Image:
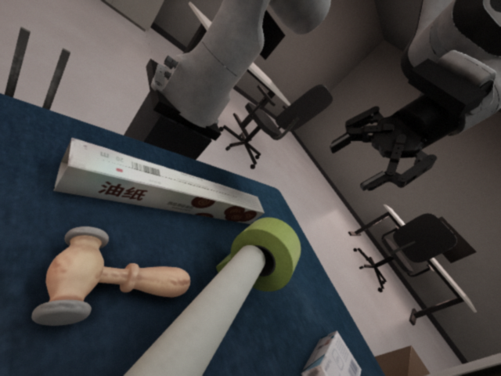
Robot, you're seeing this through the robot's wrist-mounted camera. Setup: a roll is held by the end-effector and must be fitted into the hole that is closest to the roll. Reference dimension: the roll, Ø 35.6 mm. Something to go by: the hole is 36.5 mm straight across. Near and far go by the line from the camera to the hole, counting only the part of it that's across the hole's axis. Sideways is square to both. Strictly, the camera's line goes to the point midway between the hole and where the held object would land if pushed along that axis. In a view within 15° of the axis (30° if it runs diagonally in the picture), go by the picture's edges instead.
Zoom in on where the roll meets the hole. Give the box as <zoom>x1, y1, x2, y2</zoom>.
<zoom>180, 220, 300, 340</zoom>
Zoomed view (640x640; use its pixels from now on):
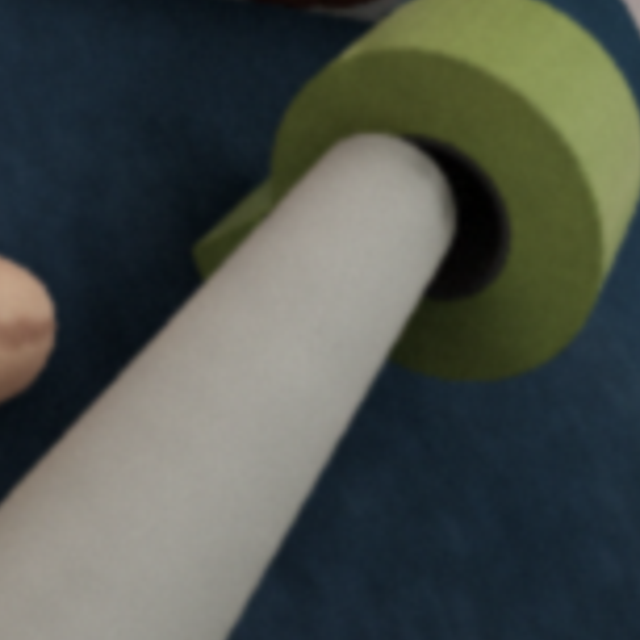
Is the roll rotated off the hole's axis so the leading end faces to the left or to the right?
Left
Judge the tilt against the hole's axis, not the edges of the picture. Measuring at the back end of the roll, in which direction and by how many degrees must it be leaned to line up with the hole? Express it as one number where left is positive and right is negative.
+2.2°
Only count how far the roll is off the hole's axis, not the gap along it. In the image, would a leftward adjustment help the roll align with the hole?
No
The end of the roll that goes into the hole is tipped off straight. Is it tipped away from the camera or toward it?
away
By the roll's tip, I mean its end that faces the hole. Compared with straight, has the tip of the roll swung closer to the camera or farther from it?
farther
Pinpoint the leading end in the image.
x=381, y=206
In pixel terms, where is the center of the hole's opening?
x=426, y=218
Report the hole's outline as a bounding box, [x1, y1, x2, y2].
[355, 144, 500, 291]
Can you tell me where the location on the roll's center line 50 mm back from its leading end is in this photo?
x=298, y=319
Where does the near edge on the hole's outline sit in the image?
x=468, y=166
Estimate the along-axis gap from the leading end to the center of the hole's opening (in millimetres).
3.1 mm
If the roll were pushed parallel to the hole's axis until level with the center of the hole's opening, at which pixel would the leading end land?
x=386, y=200
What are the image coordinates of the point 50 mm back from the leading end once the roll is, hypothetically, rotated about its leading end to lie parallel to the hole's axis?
x=279, y=327
